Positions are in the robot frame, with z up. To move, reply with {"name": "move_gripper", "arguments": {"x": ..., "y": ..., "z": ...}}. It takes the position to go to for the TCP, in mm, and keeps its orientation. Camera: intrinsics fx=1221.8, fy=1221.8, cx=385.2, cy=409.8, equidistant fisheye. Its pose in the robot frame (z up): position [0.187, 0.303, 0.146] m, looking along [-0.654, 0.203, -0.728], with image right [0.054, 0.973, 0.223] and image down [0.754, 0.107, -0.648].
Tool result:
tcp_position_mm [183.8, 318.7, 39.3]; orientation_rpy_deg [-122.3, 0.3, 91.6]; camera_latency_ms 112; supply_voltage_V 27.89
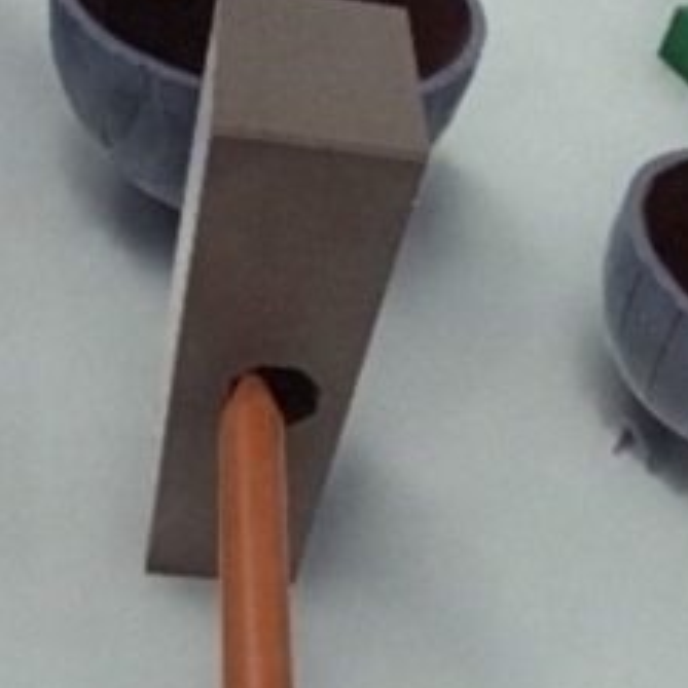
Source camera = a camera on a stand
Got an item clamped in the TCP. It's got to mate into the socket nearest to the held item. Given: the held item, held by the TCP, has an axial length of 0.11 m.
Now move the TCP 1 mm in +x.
{"name": "move_gripper", "arguments": {"x": 184.8, "y": 318.7, "z": 39.3}}
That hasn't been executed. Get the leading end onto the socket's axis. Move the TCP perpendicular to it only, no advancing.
{"name": "move_gripper", "arguments": {"x": 183.7, "y": 322.1, "z": 34.1}}
